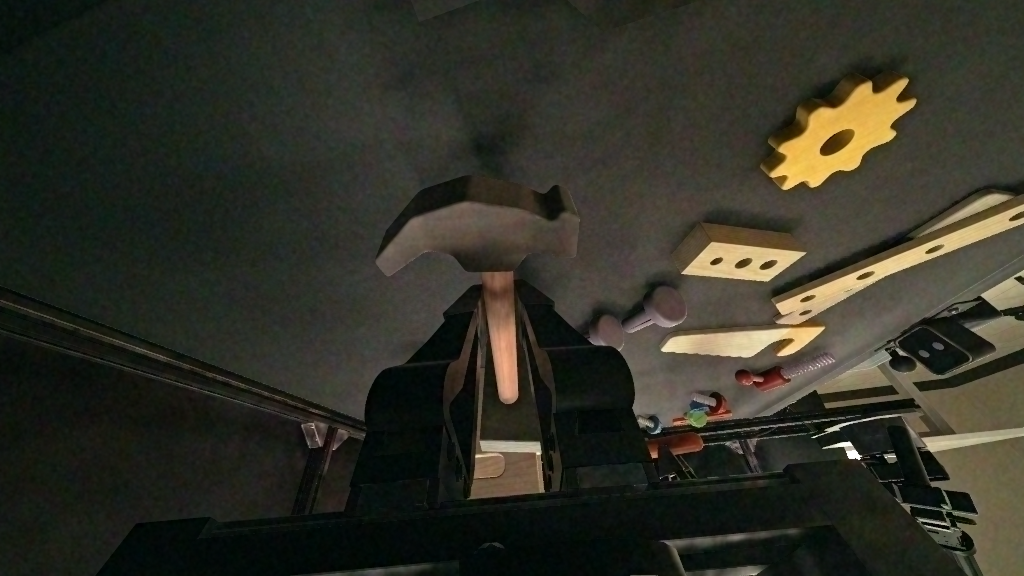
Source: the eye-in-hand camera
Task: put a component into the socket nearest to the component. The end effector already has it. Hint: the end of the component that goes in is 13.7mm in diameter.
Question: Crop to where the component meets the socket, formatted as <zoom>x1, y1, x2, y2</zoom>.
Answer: <zoom>460, 350, 560, 450</zoom>
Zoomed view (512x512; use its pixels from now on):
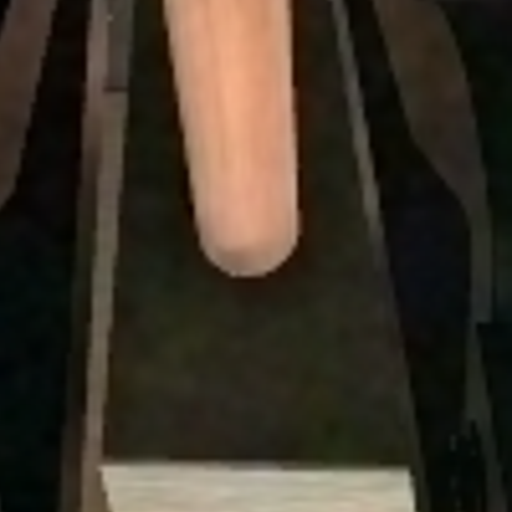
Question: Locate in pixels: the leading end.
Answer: x=248, y=231
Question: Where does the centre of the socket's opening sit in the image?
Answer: x=238, y=177
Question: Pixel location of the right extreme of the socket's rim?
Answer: x=299, y=181
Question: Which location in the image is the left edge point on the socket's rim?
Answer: x=177, y=172
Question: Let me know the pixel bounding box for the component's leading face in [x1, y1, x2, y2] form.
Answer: [199, 185, 297, 280]
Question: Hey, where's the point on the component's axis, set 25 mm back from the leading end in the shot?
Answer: x=240, y=144
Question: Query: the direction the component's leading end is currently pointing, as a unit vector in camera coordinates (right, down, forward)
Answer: [0.03, 0.69, 0.72]
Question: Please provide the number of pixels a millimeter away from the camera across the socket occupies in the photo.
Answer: 7.0
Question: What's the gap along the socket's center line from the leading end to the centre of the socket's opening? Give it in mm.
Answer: 3.0 mm
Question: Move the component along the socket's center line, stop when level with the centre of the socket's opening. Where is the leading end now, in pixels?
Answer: x=248, y=238
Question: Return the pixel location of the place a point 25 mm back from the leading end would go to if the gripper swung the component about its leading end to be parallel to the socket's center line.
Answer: x=253, y=166
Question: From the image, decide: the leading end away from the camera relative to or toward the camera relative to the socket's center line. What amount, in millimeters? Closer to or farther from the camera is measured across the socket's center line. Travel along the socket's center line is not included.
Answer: 8.5 mm toward
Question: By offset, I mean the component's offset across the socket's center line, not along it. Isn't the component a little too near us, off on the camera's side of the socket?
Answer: Yes
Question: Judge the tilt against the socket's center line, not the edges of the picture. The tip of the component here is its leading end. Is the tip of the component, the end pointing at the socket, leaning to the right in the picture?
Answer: Yes
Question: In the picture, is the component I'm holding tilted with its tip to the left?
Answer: No
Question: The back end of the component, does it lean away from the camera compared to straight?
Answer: Yes
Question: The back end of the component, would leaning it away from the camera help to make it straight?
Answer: No
